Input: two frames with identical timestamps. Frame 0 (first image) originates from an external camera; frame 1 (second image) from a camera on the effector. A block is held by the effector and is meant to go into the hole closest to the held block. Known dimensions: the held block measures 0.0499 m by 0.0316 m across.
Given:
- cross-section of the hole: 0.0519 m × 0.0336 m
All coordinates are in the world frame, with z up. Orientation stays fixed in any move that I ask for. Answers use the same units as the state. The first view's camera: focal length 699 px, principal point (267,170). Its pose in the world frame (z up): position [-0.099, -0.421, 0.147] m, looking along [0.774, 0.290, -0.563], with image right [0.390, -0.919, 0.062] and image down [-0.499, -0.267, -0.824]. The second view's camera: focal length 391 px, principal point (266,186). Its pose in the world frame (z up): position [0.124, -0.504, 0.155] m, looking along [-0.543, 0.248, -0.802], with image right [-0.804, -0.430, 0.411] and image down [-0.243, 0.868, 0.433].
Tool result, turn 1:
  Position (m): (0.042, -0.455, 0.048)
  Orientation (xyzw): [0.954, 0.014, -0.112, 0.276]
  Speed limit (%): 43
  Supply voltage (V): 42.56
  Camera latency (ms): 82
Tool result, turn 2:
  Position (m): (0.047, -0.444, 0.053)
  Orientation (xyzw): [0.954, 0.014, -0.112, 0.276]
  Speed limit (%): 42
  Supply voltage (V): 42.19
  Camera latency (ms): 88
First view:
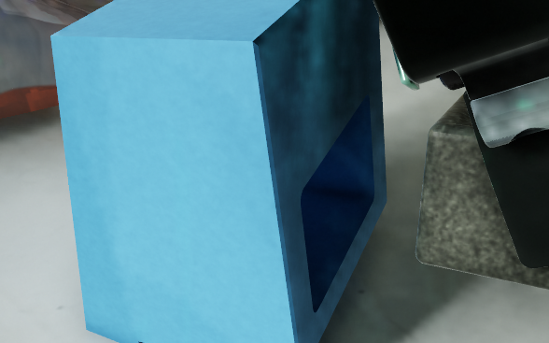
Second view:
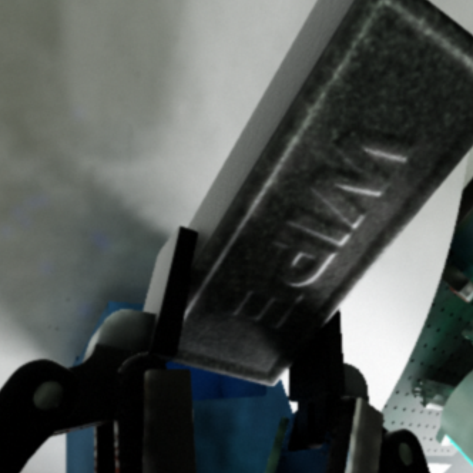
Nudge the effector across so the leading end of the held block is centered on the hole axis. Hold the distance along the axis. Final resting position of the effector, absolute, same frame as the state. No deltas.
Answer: (0.037, -0.445, 0.048)
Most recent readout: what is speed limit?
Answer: 42%
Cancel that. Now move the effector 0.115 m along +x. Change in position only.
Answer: (0.115, 0.000, 0.000)
